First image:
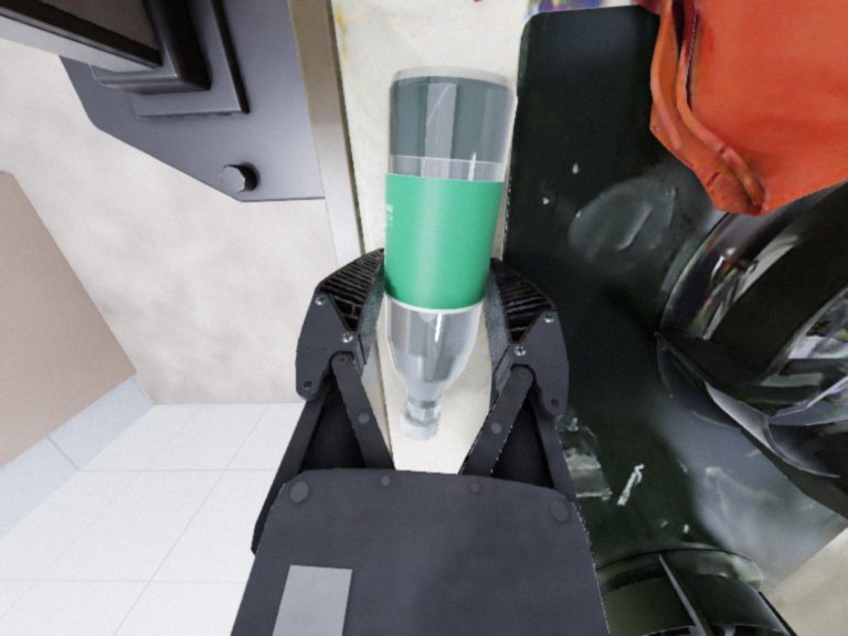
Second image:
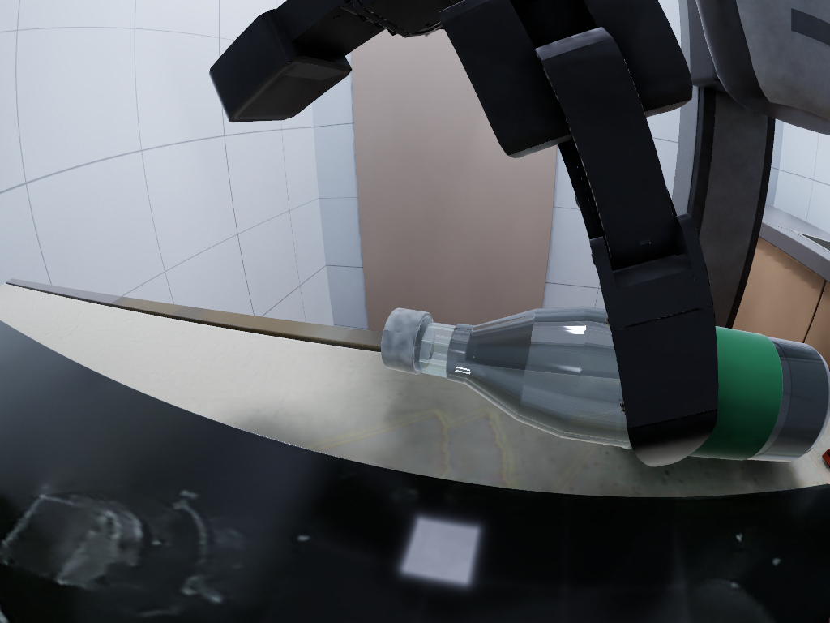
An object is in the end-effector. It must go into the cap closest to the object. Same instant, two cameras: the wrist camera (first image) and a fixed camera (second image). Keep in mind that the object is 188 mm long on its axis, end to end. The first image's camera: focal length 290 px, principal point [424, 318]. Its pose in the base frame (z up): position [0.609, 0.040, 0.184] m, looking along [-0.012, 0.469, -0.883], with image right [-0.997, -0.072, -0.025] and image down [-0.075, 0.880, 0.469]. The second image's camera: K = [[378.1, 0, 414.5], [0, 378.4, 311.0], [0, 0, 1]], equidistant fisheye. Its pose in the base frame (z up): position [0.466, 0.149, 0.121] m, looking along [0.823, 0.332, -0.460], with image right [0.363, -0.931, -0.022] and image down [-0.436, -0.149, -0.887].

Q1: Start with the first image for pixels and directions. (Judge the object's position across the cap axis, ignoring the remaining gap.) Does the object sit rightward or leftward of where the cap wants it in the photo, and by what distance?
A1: Rightward, 1.9 mm
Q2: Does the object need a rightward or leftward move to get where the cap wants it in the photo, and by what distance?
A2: Leftward, 1.9 mm
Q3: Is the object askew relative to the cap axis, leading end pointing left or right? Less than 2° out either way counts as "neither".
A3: neither
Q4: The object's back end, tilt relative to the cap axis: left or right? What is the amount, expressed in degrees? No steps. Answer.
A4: 0°
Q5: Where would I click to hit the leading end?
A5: [423, 408]
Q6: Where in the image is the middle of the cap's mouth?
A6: [420, 411]
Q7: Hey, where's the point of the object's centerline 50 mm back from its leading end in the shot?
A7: [428, 352]
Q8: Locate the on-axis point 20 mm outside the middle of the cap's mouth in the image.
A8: [422, 390]
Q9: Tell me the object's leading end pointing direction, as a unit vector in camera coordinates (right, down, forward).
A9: [-0.07, 0.88, 0.47]
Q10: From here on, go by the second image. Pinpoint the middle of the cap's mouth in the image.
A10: [423, 343]
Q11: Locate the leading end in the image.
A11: [428, 347]
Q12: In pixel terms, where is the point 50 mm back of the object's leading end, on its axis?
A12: [539, 366]
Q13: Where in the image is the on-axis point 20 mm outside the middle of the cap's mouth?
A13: [466, 351]
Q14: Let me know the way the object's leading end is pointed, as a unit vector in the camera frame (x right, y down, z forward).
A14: [-0.93, -0.14, 0.33]
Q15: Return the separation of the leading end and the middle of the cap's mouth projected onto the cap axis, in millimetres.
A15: 2.8 mm
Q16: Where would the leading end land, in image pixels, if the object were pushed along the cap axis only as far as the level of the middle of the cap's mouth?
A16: [422, 346]
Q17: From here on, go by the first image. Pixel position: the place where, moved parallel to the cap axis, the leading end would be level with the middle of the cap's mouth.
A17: [423, 411]
